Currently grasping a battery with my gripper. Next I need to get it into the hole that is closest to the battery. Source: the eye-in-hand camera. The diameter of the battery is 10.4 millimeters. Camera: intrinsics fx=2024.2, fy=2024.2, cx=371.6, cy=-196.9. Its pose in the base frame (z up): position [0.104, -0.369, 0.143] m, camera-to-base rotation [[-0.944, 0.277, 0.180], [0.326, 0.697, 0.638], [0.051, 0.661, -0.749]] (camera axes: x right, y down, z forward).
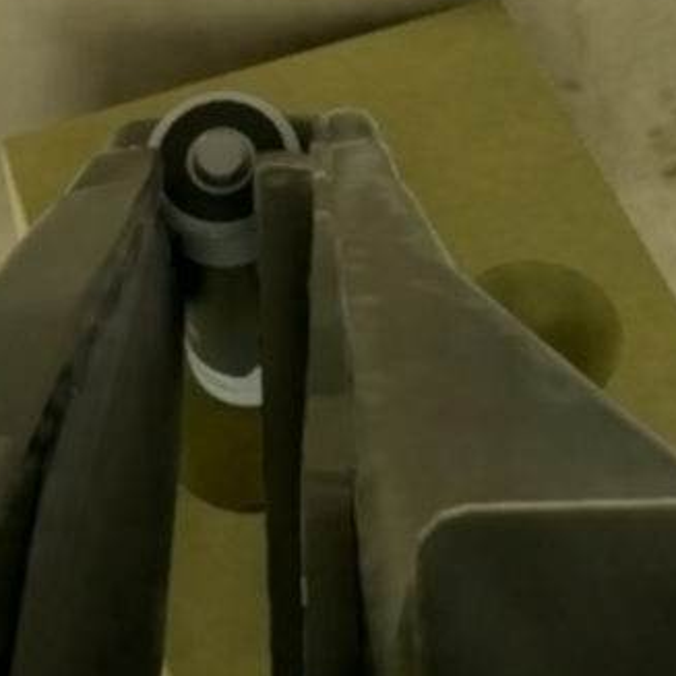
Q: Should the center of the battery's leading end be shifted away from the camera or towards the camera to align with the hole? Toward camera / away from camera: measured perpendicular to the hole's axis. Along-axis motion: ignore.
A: Towards

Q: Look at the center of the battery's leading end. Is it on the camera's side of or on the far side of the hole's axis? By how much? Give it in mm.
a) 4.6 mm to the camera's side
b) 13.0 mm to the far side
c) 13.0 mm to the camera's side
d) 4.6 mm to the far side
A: d

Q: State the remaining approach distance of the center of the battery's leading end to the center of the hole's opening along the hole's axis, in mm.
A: 5.2 mm

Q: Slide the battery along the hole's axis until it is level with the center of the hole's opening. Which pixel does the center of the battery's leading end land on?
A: (253, 380)

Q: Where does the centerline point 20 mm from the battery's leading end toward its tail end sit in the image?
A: (238, 268)

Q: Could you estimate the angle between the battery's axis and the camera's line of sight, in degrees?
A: 17

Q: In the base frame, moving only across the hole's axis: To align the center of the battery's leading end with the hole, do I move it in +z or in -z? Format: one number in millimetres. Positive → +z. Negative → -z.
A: 4.6

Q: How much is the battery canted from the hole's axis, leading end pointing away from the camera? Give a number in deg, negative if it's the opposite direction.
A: 17

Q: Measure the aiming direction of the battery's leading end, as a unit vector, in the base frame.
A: [0.30, 0.91, -0.30]

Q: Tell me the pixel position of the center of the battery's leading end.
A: (250, 345)

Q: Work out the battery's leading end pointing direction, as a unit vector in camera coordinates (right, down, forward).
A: [-0.01, 0.52, 0.85]

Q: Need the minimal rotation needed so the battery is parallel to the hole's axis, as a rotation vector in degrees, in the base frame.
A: [16, -6, -1]

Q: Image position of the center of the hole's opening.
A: (254, 428)

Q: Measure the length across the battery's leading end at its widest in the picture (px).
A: 125

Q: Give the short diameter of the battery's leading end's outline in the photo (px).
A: 121

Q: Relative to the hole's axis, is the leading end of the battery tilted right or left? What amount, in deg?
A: 1° right

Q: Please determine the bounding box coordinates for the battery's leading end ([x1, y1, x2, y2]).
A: [189, 285, 312, 407]

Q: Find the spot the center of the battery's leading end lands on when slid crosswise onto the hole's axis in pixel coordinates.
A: (251, 393)

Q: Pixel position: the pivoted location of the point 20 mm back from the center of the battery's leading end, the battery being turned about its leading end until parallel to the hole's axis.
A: (240, 198)

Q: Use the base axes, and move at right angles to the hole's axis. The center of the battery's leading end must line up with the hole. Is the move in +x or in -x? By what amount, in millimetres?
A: 0.1 mm -x
